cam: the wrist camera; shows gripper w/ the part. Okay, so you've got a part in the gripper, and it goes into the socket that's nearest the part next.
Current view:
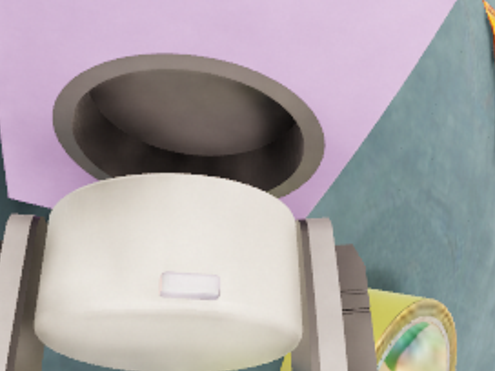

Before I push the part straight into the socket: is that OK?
No. Tilt the part's rear end 6.8° left, pivoting on its leading end. Shift the part 0.40 cm farther from the camera. Then slide it straight in.
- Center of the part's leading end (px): [172, 233]
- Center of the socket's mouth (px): [186, 145]
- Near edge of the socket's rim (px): [197, 71]
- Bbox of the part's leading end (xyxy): [49, 172, 295, 275]
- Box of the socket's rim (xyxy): [71, 69, 304, 202]
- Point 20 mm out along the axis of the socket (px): [174, 216]
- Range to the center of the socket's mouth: 15.6 cm
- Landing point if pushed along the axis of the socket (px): [187, 136]
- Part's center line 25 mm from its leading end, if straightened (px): [153, 339]
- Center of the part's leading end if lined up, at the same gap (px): [170, 240]
